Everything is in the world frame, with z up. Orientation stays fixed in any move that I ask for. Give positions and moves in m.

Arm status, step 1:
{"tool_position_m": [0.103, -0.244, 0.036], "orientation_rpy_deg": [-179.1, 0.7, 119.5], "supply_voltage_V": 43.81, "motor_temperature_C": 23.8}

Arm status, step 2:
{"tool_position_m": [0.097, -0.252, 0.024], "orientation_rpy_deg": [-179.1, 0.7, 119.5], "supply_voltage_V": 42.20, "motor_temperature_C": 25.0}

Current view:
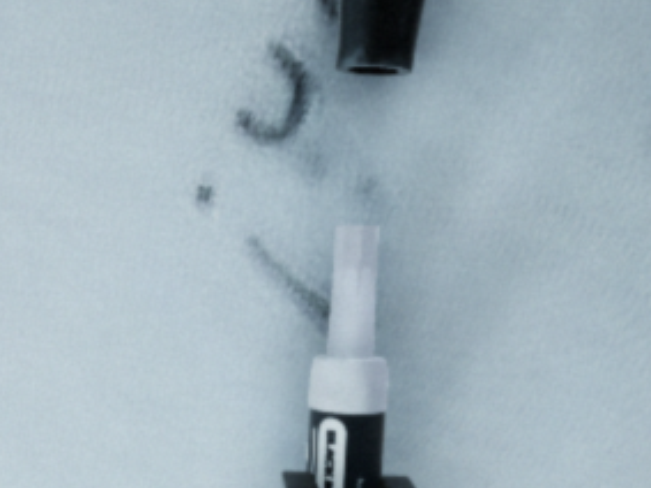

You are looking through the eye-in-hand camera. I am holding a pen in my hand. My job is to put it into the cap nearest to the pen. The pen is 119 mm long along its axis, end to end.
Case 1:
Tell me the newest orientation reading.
[-179.1, 0.7, 119.5]

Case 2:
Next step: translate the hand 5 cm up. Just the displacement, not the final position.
[0.000, 0.000, 0.050]
